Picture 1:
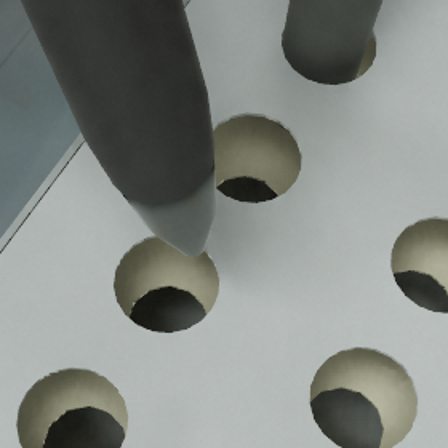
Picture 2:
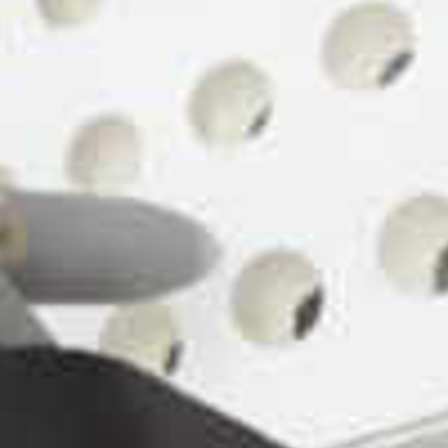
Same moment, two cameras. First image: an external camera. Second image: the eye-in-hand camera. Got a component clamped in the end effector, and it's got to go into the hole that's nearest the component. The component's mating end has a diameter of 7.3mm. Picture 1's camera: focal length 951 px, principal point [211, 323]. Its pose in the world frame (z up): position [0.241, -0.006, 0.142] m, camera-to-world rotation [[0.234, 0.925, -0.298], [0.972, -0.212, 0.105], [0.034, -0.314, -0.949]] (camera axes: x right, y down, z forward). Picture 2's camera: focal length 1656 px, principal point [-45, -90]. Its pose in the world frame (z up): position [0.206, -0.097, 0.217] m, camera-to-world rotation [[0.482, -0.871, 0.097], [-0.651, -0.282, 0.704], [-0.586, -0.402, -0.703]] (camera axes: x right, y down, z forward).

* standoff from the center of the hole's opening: 11.7 mm
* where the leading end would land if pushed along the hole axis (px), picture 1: [192, 287]
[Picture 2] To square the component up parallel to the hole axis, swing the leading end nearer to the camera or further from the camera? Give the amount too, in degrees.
9° nearer
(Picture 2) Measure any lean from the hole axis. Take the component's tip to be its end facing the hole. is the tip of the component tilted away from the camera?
yes
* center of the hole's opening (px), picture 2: [276, 297]
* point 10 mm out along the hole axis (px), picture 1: [165, 248]
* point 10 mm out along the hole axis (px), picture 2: [236, 276]
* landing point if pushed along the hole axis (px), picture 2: [263, 278]
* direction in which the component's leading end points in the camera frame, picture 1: [0.17, 0.44, 0.88]
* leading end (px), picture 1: [193, 246]
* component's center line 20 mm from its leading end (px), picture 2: [132, 250]
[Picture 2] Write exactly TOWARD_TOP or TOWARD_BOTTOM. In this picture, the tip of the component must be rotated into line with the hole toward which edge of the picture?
TOWARD_BOTTOM
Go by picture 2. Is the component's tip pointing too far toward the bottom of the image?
No
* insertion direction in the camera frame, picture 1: [-0.03, 0.31, 0.95]
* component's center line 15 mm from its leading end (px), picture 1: [161, 158]
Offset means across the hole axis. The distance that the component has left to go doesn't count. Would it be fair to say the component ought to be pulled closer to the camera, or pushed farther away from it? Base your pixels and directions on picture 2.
pulled
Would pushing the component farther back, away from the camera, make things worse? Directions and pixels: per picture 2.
Yes
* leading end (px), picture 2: [215, 252]
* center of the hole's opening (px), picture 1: [166, 282]
